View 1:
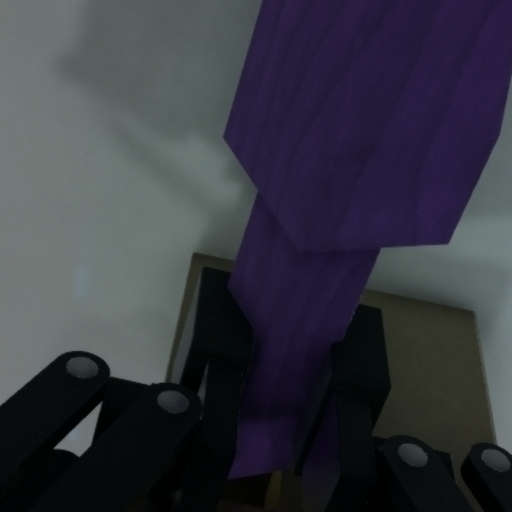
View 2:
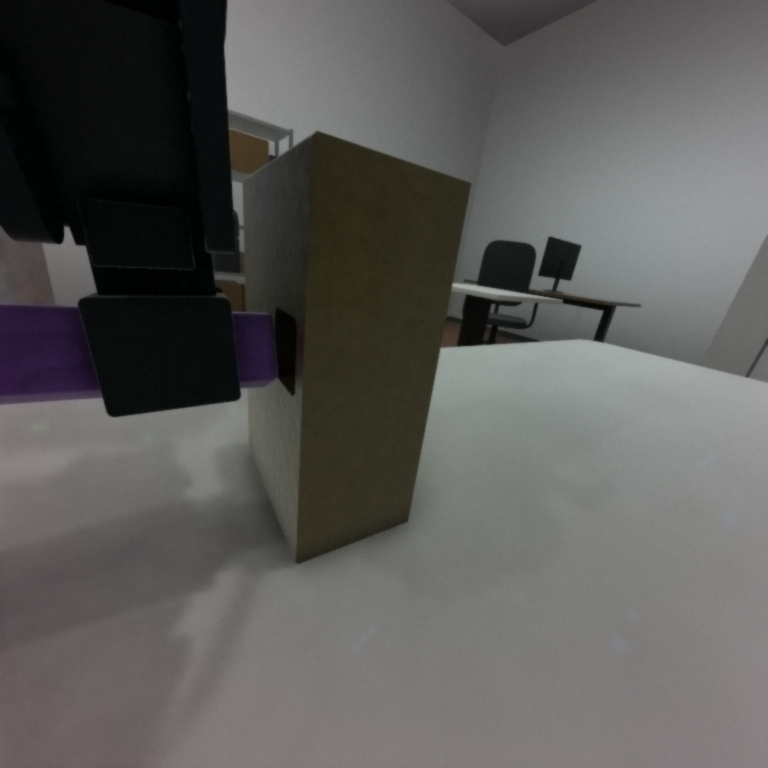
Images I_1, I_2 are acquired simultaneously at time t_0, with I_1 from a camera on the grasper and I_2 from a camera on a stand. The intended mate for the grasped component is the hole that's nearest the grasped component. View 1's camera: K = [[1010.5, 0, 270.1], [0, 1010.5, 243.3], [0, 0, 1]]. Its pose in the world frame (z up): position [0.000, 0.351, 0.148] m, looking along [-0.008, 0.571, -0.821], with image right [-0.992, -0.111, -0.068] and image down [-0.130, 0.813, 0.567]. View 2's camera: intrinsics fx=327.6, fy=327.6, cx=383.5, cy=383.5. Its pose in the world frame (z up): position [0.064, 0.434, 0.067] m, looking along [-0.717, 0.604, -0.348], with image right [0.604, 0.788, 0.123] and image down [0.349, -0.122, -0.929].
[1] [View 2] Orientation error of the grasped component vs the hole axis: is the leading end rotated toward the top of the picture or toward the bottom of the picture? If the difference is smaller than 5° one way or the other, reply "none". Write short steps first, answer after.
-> Leading end at (271, 352)
30 mm back along its center line: (74, 355)
If it were straight, that would be at (71, 358)
The difference has a component of 3.2 px toward the top of the picture
At about 6.47 px/mm, that's 3.2 / 6.47 = 0.5 mm
Its tail end leans asin(0.5 / 30) = 1° that way, so its leading end points toward the bottom of the picture
So: none

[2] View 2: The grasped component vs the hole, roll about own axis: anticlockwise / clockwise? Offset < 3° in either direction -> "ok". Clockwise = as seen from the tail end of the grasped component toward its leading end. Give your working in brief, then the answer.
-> Across its leading end, its midline runs from (268, 320) to (274, 383)
Matched to the hole, that would run from (271, 320) to (271, 381)
So it's rolled about 28° anticlockwise
So: Anticlockwise

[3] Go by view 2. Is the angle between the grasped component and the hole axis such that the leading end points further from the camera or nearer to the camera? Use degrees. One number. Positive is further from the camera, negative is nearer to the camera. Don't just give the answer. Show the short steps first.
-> If it were straight, the grasped component would be seen about 76° from end-on
It's seen about 80° from end-on
Its tail end leans 80 - 76 = 4° further from the camera, so its leading end points nearer to the camera
So: -4

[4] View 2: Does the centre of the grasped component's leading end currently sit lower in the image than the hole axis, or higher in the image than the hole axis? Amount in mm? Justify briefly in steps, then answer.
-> Leading end at (271, 352), hole at (284, 350)
Gap along the axis ≈ 2.7 mm
Pushed straight in, it lands at (284, 351)
Its miss has a component of 1.3 px toward the bottom of the picture
Scale that way ≈ 4.87 px/mm
Offset = 1.3 / 4.87 = 0.3 mm
So: 0.3 mm lower
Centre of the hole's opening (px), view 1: (231, 458)
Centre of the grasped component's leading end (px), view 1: (235, 444)
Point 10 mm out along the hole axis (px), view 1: (245, 408)
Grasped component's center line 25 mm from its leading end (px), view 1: (284, 312)
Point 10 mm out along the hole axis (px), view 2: (231, 352)
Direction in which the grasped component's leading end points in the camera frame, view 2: [0.87, -0.07, 0.48]
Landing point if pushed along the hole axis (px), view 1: (232, 456)
